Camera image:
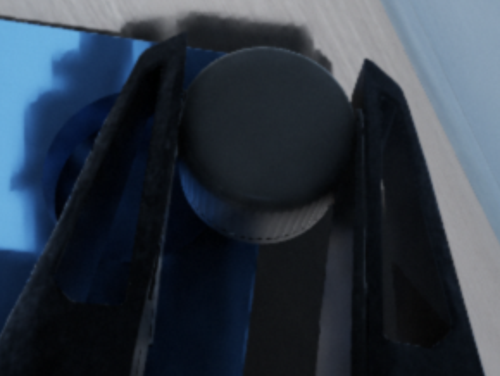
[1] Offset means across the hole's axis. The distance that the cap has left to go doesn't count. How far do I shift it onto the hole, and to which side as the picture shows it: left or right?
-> 22.8 mm to the left
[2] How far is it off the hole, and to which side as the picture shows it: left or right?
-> 22.8 mm to the right
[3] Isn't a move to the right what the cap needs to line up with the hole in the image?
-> No
